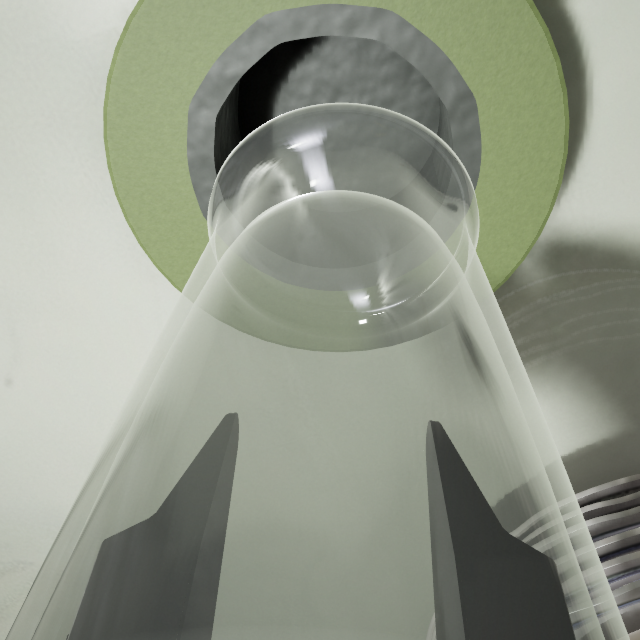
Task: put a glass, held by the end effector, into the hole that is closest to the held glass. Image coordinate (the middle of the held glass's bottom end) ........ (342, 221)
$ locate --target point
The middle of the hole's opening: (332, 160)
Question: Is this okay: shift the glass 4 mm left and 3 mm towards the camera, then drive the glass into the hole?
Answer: No. Swing the glass's rear end 11.8 degrees towards the camera, pivoting on its leading end. Then make that move, and slide it straight in.
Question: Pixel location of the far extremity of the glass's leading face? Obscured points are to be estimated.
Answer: (332, 315)
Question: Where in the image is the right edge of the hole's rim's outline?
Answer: (453, 171)
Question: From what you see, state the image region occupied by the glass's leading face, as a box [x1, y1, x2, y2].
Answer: [214, 100, 473, 316]
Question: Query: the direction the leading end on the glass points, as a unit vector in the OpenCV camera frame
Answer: [0.05, -0.68, 0.73]
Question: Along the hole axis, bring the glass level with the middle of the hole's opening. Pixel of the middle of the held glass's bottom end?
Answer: (346, 172)
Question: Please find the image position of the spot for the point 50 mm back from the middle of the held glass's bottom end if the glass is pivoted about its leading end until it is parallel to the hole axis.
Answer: (333, 347)
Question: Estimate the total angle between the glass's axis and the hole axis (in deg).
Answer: 11.8 degrees
